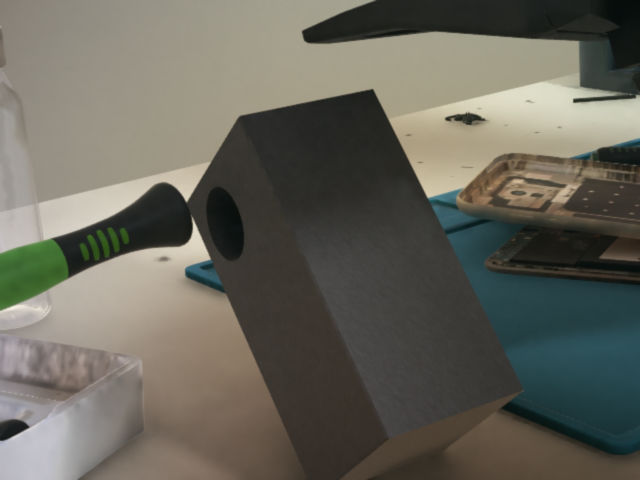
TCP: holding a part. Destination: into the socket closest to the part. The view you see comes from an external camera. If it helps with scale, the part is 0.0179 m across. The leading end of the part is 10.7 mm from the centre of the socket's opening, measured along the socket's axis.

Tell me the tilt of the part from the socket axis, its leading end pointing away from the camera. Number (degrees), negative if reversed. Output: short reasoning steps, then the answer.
If it were straight, the part would be seen about 65° from end-on
It's seen about 63° from end-on
Its tail end leans 65 - 63 = 2° nearer to the camera, so its leading end points further from the camera
So: 2
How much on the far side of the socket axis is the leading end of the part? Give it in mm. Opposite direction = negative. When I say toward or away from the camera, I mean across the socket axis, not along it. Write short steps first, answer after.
Leading end at (178, 211), socket at (224, 224)
Gap along the axis ≈ 10.7 mm
Pushed straight in, it lands at (213, 202)
Its miss has a component of 6.0 px further from the camera
Scale that way ≈ 1.64 px/mm
Offset = 6.0 / 1.64 = 3.7 mm
So: 3.7
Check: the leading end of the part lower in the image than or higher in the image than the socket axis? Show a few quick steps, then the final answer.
Leading end at (178, 211), socket at (224, 224)
Gap along the axis ≈ 10.7 mm
Pushed straight in, it lands at (213, 202)
Its miss has a component of 23.4 px toward the top of the picture
Scale that way ≈ 3.7 px/mm
Offset = 23.4 / 3.7 = 6.3 mm
So: higher
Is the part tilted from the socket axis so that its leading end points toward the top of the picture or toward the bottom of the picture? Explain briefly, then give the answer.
Leading end at (178, 211)
50 mm back along its center line: (11, 277)
If it were straight, that would be at (0, 253)
The difference has a component of 26.3 px toward the bottom of the picture
At about 4.01 px/mm, that's 26.3 / 4.01 = 6.6 mm
Its tail end leans asin(6.6 / 50) = 8° that way, so its leading end points toward the top of the picture
So: up
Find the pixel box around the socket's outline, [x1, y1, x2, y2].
[206, 186, 244, 261]
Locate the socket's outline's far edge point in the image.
(208, 227)
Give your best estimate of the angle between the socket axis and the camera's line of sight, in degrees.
64°
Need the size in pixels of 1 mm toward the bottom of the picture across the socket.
3.7
